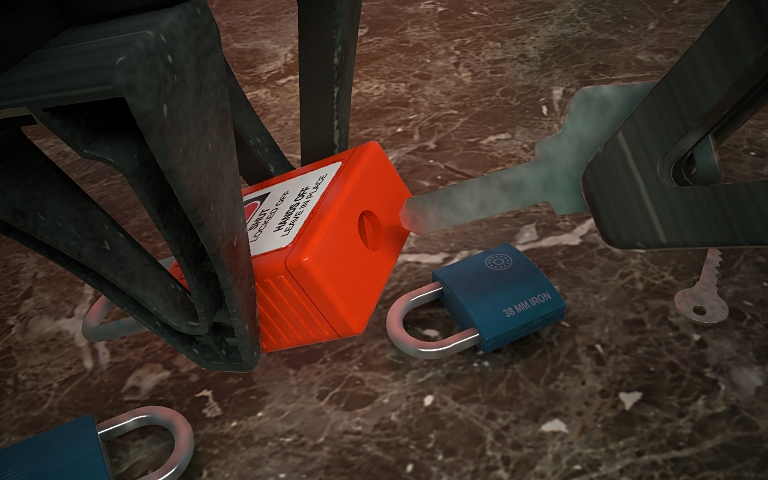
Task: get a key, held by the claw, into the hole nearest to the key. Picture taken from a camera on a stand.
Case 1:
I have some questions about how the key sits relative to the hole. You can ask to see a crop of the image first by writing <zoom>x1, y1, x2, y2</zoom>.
<zoom>310, 140, 560, 390</zoom>
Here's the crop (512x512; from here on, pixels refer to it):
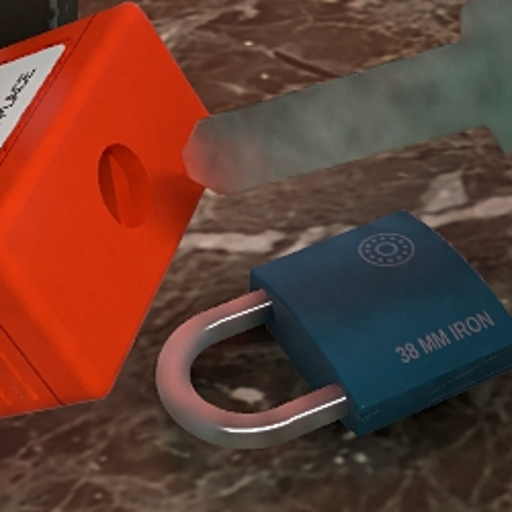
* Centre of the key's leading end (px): (189, 163)
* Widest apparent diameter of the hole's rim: 87 px
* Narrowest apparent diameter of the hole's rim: 49 px
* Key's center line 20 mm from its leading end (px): (381, 107)
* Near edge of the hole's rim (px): (100, 192)
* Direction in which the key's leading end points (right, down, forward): [-0.80, 0.22, 0.56]
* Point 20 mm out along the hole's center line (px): (304, 134)
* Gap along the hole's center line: 8.7 mm
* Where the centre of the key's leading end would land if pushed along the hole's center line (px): (115, 185)
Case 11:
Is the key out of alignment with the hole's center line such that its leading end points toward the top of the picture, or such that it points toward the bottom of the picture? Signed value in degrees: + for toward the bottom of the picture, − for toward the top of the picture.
0
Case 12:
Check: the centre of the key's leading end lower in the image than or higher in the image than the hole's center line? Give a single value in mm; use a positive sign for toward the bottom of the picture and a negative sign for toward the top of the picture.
-0.3
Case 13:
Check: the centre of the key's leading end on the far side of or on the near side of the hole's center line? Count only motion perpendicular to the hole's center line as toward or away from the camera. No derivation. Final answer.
Near side
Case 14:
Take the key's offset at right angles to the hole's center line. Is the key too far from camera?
No
